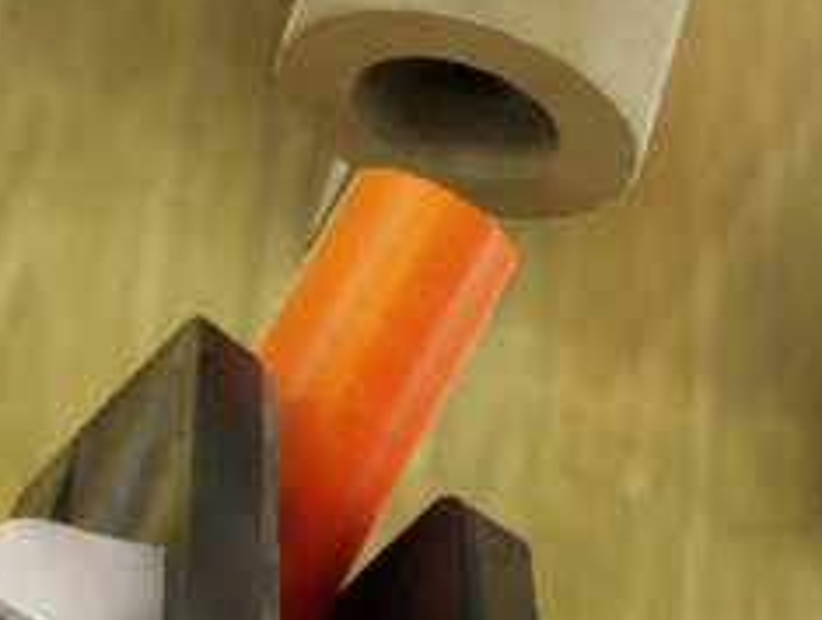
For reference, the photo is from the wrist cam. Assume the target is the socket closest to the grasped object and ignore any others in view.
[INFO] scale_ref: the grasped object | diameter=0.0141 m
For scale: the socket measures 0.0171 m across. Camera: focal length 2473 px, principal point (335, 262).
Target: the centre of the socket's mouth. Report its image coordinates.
(455, 120)
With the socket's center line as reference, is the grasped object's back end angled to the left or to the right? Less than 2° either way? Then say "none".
Left
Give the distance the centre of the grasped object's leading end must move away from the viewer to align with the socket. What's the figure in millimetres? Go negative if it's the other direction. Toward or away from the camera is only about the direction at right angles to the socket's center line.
0
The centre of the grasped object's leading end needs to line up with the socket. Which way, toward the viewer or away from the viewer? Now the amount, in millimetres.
0 mm
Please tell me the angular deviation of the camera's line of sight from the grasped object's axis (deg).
70.3
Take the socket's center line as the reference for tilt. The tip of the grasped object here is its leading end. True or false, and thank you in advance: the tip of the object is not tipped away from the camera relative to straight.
True
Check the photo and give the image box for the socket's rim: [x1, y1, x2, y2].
[350, 57, 561, 179]
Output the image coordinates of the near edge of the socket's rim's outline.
(472, 66)
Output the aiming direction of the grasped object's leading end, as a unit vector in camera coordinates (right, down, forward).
[0.47, -0.83, 0.30]
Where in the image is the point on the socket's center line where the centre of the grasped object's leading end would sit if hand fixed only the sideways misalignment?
(423, 216)
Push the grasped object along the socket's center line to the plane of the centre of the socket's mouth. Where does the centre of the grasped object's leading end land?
(466, 122)
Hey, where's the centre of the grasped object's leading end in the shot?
(435, 218)
